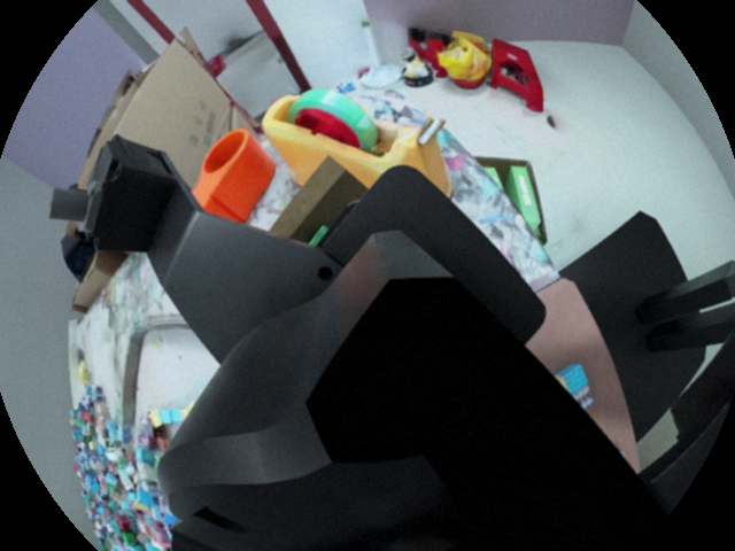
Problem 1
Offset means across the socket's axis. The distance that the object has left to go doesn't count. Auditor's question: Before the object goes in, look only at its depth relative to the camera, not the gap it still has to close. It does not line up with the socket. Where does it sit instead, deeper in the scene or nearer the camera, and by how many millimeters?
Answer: Nearer the camera, 3.7 mm
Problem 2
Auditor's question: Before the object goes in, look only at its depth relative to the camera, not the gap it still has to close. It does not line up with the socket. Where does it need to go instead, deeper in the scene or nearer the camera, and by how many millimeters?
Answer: Deeper in the scene, 3.7 mm
